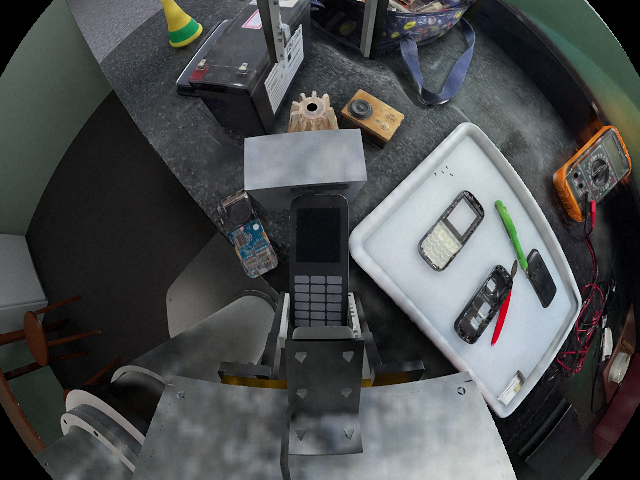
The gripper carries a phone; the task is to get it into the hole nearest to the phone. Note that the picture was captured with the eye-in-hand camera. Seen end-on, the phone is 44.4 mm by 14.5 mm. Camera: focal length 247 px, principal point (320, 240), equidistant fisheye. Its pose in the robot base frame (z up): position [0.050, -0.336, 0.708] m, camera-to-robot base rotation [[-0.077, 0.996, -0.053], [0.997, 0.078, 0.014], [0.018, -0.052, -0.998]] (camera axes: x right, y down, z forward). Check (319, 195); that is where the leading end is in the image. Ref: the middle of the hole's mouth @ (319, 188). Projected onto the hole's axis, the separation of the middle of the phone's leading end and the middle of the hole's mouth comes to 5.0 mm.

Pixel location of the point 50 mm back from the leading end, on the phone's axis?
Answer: (319, 261)
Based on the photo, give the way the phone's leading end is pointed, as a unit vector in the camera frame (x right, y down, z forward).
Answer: [0.01, -1.00, 0.05]
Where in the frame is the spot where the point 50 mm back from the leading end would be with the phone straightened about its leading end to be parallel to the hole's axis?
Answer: (325, 261)
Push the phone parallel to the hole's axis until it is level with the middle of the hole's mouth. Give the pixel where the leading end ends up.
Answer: (319, 189)
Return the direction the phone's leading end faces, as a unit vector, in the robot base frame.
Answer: [-1.00, -0.07, 0.00]
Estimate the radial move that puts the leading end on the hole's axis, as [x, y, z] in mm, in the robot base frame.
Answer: [-0.1, 0.5, 3.6]
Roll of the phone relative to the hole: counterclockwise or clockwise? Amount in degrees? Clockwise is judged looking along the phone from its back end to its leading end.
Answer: counterclockwise, 8°
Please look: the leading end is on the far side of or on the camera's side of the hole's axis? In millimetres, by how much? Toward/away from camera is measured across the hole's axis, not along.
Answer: Hard to tell from this view: probably between 1.0 mm to the camera's side and 12.0 mm to the far side. I'd look again from closer, or from another side.
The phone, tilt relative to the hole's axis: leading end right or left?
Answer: right
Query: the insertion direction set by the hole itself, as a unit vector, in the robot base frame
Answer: [-0.99, -0.16, 0.00]
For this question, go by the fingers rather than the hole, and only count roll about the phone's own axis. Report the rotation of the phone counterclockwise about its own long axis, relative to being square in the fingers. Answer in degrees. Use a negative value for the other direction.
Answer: 9
